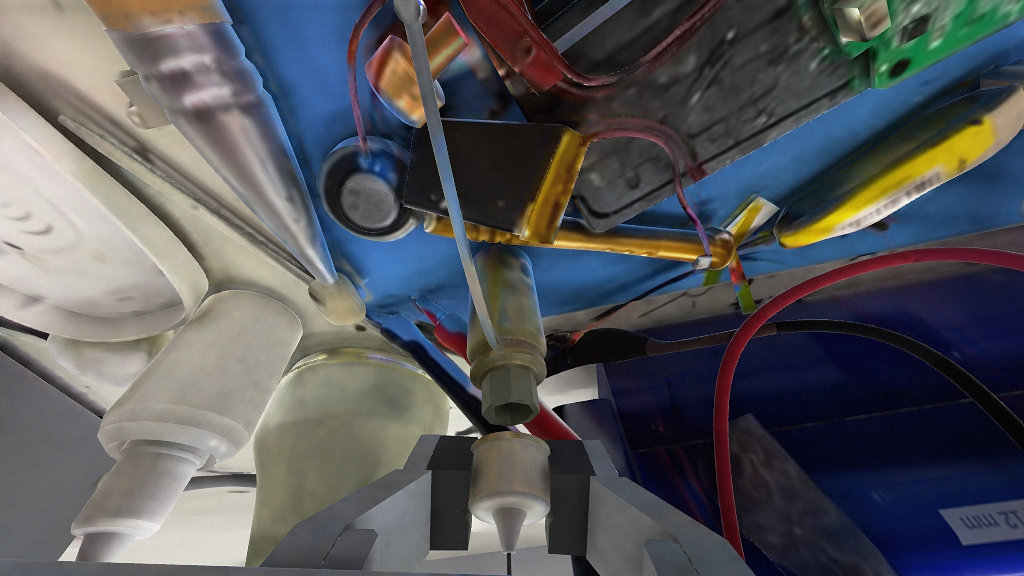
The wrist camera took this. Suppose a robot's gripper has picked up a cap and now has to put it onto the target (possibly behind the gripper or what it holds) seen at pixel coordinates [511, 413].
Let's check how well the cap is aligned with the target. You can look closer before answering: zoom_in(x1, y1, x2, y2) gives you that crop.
zoom_in(400, 336, 640, 576)
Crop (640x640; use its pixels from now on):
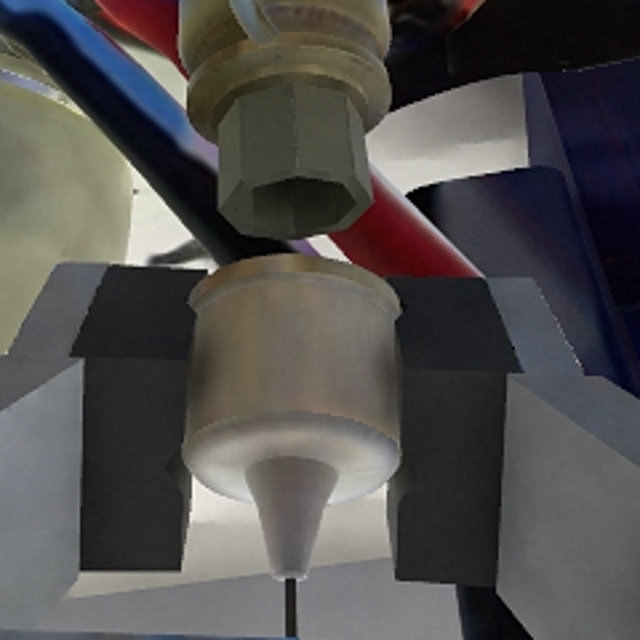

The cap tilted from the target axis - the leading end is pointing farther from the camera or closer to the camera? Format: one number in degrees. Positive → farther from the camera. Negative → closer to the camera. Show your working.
If it were straight, the cap would be seen about 70° from end-on
It's seen about 63° from end-on
Its rear end leans 70 - 63 = 7° closer to the camera, so its leading end points farther from the camera
So: 7

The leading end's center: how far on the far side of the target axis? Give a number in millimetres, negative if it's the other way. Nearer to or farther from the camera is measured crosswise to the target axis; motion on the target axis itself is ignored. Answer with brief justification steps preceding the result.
Leading end at [293, 312], target at [296, 206]
Gap along the axis ≈ 5.3 mm
Pushed straight on, it lands at [290, 254]
Its miss has a component of 47.4 px farther from the camera
Scale that way ≈ 4.83 px/mm
Offset = 47.4 / 4.83 = 9.8 mm
So: 9.8

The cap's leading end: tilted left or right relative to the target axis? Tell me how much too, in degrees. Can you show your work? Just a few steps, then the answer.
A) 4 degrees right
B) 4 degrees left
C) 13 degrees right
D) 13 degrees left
Leading end at [293, 312]
20 mm back along its center line: [289, 590]
If it were straight, that would be at [311, 597]
The difference has a component of 21.1 px left
At about 13.62 px/mm, that's 21.1 / 13.62 = 1.5 mm
Its rear end leans asin(1.5 / 20) = 4° that way, so its leading end points right
So: A

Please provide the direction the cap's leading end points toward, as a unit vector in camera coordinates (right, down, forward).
[0.01, -0.58, 0.81]

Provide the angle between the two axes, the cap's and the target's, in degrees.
8
